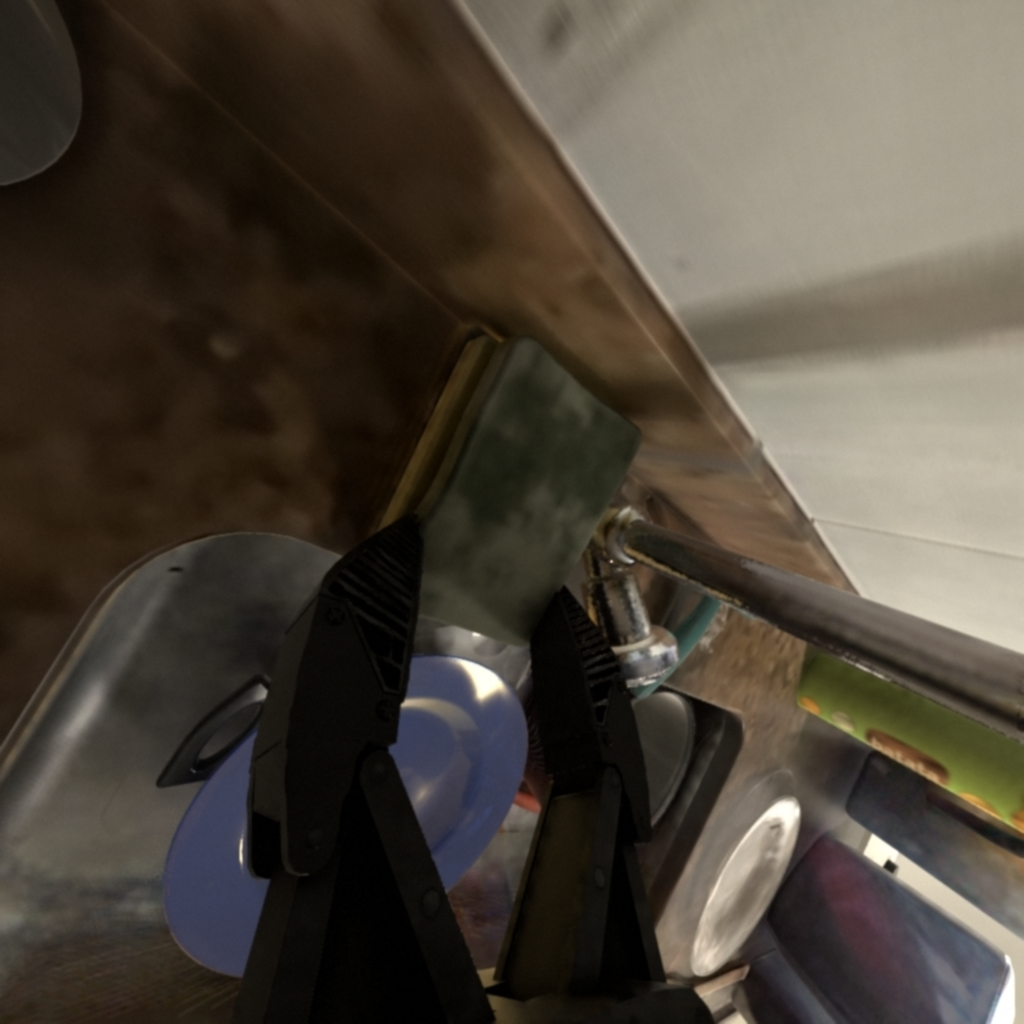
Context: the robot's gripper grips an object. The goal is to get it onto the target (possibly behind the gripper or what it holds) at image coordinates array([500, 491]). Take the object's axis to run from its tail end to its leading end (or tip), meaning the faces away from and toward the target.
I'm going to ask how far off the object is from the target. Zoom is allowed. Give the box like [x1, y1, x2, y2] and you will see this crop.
[250, 340, 750, 840]
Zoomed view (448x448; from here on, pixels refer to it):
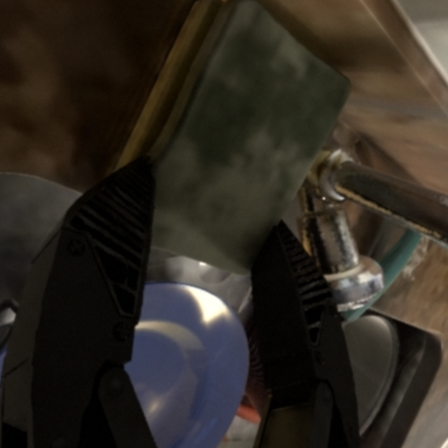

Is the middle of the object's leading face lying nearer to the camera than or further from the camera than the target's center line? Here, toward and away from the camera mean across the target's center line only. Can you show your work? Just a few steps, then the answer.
Leading end at (229, 143), target at (224, 135)
Gap along the axis ≈ 11.4 mm
Pushed straight on, it lands at (218, 139)
Its miss has a component of 4.7 px nearer to the camera
Scale that way ≈ 1.72 px/mm
Offset = 4.7 / 1.72 = 2.7 mm
=> nearer

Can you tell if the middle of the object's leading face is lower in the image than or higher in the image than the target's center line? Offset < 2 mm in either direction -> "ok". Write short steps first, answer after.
Leading end at (229, 143), target at (224, 135)
Gap along the axis ≈ 11.4 mm
Pushed straight on, it lands at (218, 139)
Its miss has a component of 5.1 px toward the bottom of the picture
Scale that way ≈ 1.98 px/mm
Offset = 5.1 / 1.98 = 2.6 mm
=> lower

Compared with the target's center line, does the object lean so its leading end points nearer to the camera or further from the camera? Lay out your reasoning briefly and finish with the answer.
Leading end at (229, 143)
20 mm back along its center line: (249, 155)
If it were straight, that would be at (252, 151)
The difference has a component of 1.9 px nearer to the camera
At about 1.92 px/mm, that's 1.9 / 1.92 = 1.0 mm
Its tail end leans asin(1.0 / 20) = 3° that way, so its leading end points further from the camera
=> further

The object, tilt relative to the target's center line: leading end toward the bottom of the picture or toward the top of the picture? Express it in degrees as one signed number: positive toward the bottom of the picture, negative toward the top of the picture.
-6

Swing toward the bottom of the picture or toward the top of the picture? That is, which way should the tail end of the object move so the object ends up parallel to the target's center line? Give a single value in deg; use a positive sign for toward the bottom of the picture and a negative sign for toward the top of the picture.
-6
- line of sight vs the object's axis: 29°
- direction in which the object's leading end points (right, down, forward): [-0.43, -0.29, 0.86]
